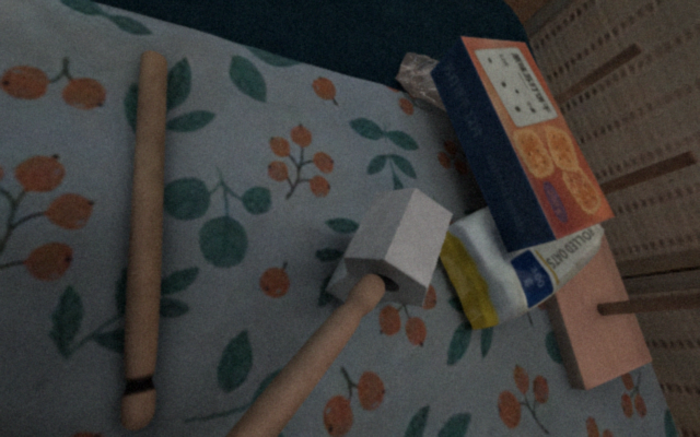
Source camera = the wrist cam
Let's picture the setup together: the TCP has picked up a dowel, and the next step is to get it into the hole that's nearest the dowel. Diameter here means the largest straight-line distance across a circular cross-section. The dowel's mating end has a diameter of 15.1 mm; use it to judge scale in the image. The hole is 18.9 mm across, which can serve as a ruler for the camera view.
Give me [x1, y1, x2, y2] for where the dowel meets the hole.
[260, 190, 440, 370]
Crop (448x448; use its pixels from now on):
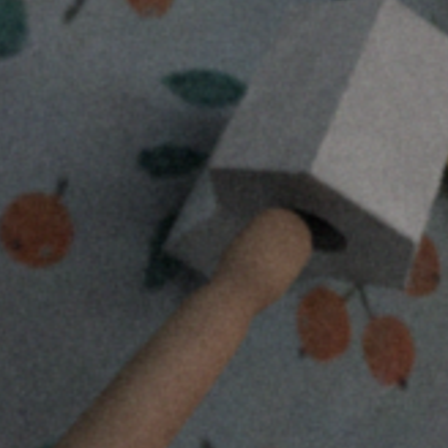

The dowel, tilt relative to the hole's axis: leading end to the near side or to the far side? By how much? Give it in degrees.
Near side, 2.3°

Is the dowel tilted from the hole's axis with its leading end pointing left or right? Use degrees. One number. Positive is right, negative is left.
14.4

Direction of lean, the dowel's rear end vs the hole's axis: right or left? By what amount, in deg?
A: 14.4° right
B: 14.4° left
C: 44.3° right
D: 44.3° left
B

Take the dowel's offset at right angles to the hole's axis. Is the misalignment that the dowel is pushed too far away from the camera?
No
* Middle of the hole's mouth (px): (307, 230)
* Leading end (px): (297, 217)
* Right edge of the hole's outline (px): (346, 247)
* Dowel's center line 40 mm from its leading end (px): (174, 369)
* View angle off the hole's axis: 67.1°
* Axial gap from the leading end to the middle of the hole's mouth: 0.0039 m
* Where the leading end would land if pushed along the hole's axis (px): (304, 201)
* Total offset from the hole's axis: 0.0139 m
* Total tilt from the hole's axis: 14.6°
